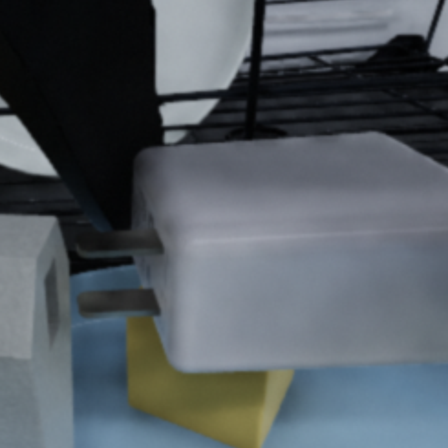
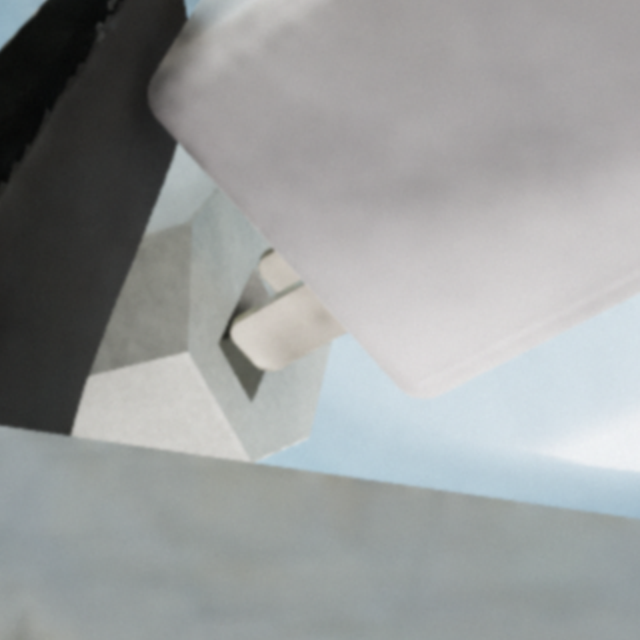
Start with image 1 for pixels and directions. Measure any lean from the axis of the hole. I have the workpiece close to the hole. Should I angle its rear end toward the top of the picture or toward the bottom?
Bottom

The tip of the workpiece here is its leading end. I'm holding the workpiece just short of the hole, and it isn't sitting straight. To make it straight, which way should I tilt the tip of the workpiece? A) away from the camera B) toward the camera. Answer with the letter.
A

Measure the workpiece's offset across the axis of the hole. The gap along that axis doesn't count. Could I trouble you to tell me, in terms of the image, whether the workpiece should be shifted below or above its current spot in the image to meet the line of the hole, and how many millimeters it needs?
Below, 5.3 mm

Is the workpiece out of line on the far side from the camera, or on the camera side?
On the far side from the camera, 1.5 mm.

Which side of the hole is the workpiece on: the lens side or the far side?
the far side
